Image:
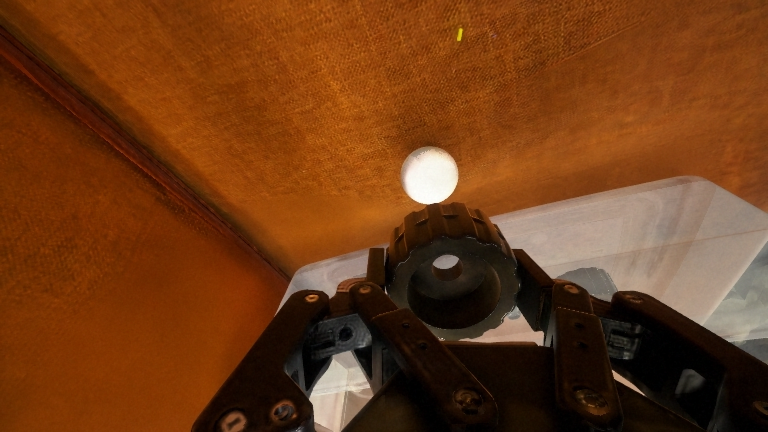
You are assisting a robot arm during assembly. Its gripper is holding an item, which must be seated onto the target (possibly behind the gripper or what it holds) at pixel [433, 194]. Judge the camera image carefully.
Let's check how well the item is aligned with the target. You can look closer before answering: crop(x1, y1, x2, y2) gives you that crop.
crop(360, 150, 560, 350)
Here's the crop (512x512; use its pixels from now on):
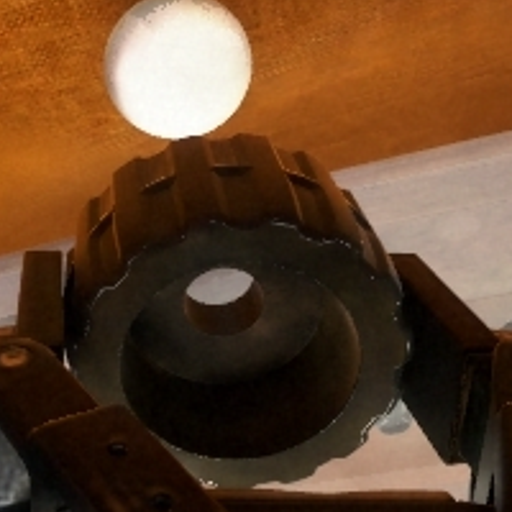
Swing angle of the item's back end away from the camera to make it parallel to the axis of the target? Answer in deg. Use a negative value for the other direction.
+23
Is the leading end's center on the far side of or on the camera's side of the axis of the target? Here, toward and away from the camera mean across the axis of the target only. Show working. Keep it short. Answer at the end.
Leading end at x=215, y=270, target at x=189, y=114
Gap along the axis ≈ 42.6 mm
Pushed straight on, it lands at x=180, y=126
Its miss has a component of 10.2 px away from the camera
Scale that way ≈ 3.0 px/mm
Offset = 10.2 / 3.0 = 3.4 mm
=> Far side
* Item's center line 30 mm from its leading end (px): x=237, y=361
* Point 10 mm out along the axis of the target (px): x=196, y=143
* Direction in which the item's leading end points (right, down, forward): [0.05, -0.40, 0.91]
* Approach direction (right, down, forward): [-0.07, -0.72, 0.69]
